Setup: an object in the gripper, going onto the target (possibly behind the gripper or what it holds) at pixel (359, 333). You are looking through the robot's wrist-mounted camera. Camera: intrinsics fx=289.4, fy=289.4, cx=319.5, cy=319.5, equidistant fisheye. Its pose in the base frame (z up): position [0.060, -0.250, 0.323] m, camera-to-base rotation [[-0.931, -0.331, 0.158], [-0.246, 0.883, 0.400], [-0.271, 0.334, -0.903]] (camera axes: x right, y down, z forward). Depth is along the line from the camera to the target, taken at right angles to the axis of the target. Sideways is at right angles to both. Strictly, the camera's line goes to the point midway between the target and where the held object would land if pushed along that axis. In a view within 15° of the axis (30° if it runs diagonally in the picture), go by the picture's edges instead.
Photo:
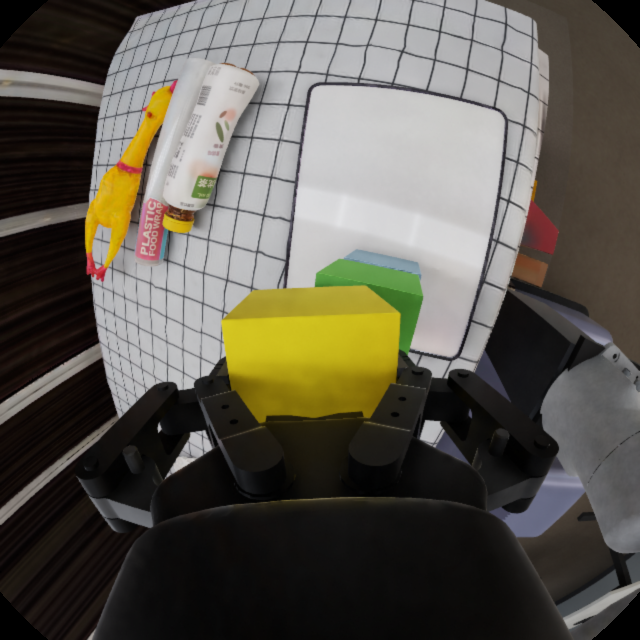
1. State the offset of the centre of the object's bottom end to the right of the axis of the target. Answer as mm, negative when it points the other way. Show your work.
Leading end at (311, 341), target at (359, 333)
Gap along the axis ≈ 17.3 mm
Pushed straight on, it lands at (319, 331)
Its miss has a component of 36.3 px left
Scale that way ≈ 1.46 px/mm
Offset = 36.3 / 1.46 = 24.9 mm
Answer: -24.9
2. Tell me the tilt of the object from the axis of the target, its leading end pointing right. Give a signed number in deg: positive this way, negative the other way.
-14
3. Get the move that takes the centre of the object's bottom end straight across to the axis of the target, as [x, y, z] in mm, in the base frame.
[-27.1, -8.9, 0.0]
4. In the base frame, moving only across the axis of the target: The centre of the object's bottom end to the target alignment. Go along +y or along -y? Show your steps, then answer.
Move right ≈ 24.9 mm, along [-0.98, 0.19, 0.00]
Move to the far side ≈ -13.9 mm, along [0.19, 0.98, 0.00]
y: 24.9 × 0.19 + -13.9 × 0.98 = -8.9 mm
Answer: -y
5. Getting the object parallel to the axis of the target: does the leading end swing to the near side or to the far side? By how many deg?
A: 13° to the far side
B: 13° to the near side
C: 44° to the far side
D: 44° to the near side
B
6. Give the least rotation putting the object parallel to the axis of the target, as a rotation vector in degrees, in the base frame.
[-9, 16, 0]
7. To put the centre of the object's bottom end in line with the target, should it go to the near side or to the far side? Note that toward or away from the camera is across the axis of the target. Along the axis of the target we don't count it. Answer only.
Near side
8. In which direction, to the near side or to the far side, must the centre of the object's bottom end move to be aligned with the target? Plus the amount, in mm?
Near side, 13.9 mm
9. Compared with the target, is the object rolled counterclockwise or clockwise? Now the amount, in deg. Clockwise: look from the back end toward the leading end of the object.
Counterclockwise, 10°
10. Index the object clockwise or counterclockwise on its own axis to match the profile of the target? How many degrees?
Clockwise, 10°
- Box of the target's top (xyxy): [303, 272, 424, 388]
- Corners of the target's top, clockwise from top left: (315, 272), (424, 295), (398, 388), (303, 364)
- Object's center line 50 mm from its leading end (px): (313, 376)
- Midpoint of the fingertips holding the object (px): (312, 361)
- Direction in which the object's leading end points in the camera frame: [-0.04, -0.27, 0.96]
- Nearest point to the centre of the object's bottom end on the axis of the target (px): (355, 343)
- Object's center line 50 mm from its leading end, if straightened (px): (281, 381)
